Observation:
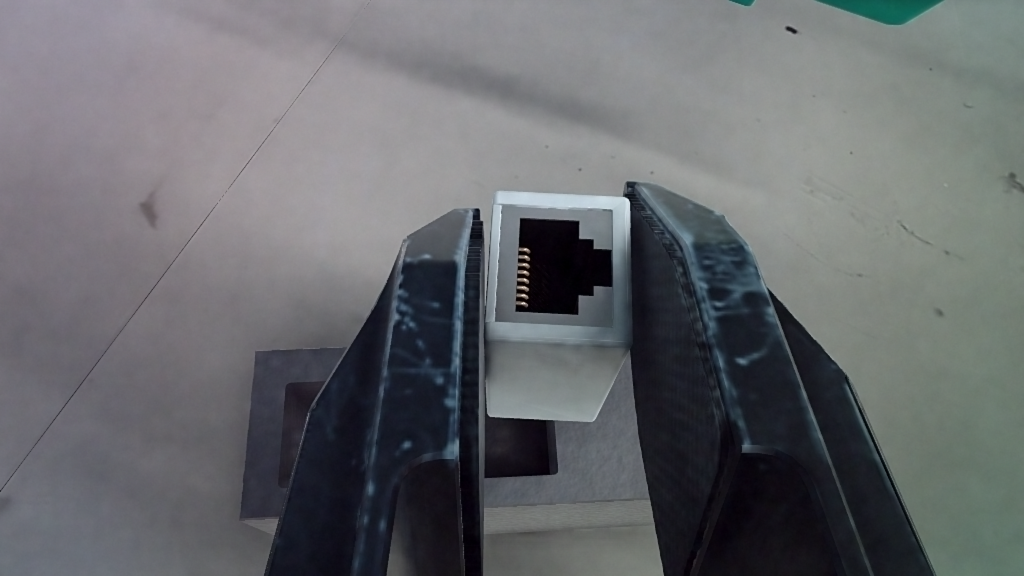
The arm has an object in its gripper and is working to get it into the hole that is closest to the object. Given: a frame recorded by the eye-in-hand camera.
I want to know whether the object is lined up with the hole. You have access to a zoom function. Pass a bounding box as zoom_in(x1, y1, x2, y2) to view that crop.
zoom_in(370, 200, 700, 530)
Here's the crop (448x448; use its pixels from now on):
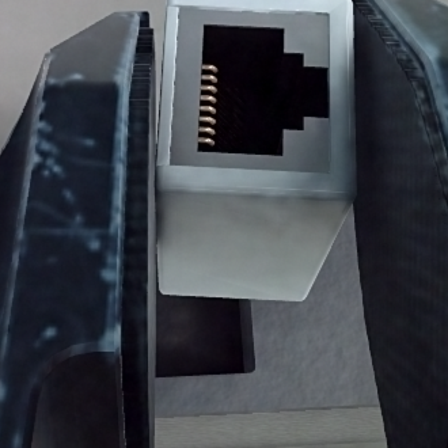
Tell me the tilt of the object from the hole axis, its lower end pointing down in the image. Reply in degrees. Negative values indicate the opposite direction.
-1
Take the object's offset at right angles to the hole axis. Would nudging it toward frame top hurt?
Yes
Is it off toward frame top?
Yes
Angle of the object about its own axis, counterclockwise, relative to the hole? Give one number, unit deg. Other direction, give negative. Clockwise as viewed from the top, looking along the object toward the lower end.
-6
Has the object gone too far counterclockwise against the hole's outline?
No
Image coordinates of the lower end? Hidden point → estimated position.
[234, 217]
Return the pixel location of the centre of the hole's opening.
[188, 303]
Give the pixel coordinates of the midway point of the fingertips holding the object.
[243, 18]
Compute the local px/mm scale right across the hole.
6.8
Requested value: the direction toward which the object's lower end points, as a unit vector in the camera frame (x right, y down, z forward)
[-0.02, 0.41, 0.91]
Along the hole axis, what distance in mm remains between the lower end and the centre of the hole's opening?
Hard to tell when looking along the axis: roughly 30 to 46 mm. A look from the side would settle it.
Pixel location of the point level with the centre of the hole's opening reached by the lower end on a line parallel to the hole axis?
[221, 293]
